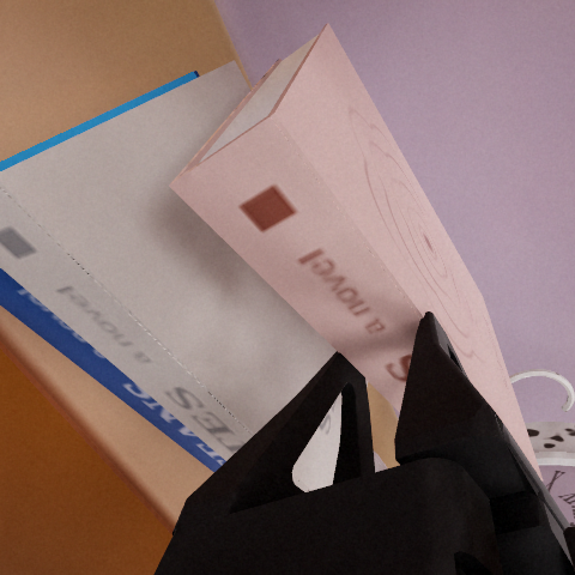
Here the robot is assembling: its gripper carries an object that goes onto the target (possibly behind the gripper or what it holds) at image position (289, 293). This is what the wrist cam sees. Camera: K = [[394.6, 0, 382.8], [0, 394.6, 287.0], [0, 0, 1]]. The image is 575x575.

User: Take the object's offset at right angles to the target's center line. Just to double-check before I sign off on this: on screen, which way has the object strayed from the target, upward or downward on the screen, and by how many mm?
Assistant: Downward, 7.1 mm
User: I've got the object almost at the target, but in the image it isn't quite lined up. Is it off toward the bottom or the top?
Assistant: bottom
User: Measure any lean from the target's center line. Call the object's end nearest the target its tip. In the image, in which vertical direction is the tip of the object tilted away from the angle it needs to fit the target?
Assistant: Down
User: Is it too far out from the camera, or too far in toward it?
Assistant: Too far out from the camera, 11.9 mm.
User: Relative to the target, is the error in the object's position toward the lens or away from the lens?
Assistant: Away from the lens
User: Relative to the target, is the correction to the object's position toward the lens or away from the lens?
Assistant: Toward the lens
